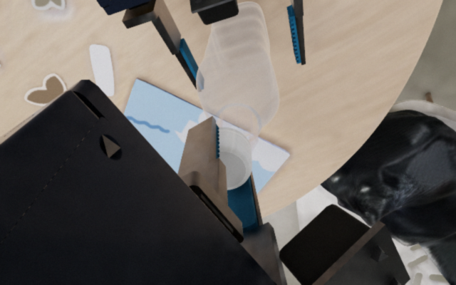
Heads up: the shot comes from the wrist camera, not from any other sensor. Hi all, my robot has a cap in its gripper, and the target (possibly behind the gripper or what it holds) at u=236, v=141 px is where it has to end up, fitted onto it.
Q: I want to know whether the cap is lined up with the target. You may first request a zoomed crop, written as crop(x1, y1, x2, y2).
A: crop(170, 80, 300, 210)
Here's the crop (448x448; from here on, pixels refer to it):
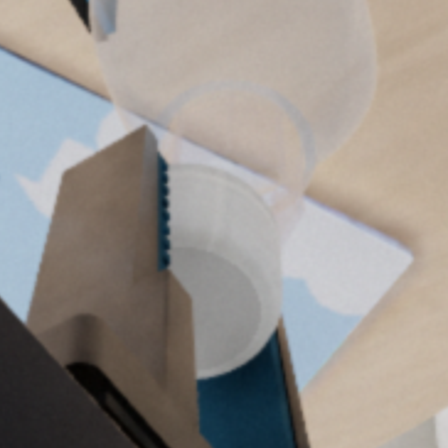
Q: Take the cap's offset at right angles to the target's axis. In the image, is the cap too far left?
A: Yes
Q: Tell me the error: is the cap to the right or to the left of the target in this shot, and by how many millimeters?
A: To the left, 7 millimeters
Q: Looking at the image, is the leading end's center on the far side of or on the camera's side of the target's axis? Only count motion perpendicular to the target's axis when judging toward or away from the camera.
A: far side
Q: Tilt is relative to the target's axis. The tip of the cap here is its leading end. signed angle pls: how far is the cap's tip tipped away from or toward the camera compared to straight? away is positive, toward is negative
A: +5°
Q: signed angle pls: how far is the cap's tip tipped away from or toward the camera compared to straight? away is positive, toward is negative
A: +5°
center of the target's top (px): [227, 210]
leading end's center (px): [187, 234]
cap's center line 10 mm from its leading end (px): [184, 268]
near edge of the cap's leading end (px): [191, 158]
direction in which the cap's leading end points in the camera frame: [0.05, -0.55, 0.83]
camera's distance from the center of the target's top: 17.7 cm
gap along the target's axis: 4 mm
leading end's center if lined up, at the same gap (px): [226, 225]
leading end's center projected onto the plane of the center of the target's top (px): [188, 219]
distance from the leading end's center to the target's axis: 7 mm
